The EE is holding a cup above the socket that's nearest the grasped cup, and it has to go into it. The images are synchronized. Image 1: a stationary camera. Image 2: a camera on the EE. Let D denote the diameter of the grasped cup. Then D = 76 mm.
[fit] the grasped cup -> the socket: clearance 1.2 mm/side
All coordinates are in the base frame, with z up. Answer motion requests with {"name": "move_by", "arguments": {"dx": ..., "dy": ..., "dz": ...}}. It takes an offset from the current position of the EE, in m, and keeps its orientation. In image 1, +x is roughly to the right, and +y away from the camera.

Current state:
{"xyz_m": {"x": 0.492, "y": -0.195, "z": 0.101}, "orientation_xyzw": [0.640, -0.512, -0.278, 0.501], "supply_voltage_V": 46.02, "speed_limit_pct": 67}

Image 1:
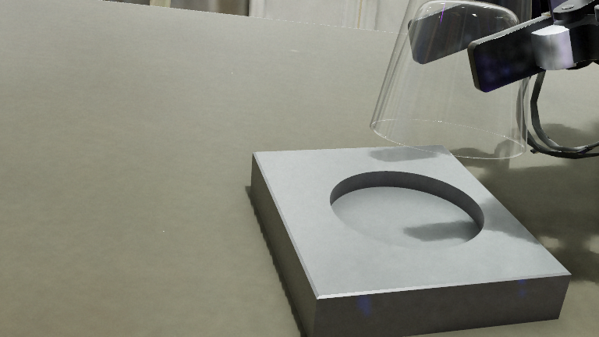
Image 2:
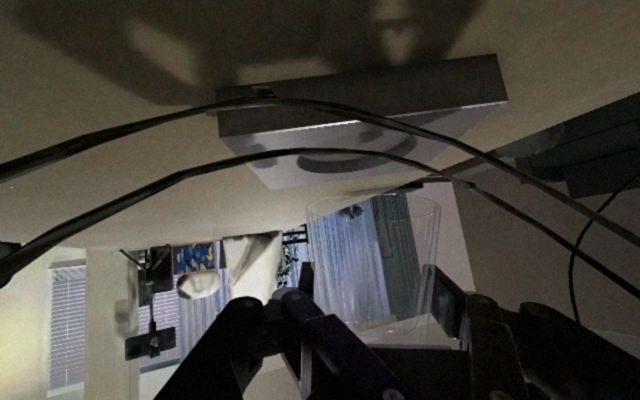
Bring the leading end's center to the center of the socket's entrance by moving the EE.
{"name": "move_by", "arguments": {"dx": -0.014, "dy": -0.005, "dz": -0.038}}

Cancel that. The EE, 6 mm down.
{"name": "move_by", "arguments": {"dx": 0.000, "dy": 0.000, "dz": -0.006}}
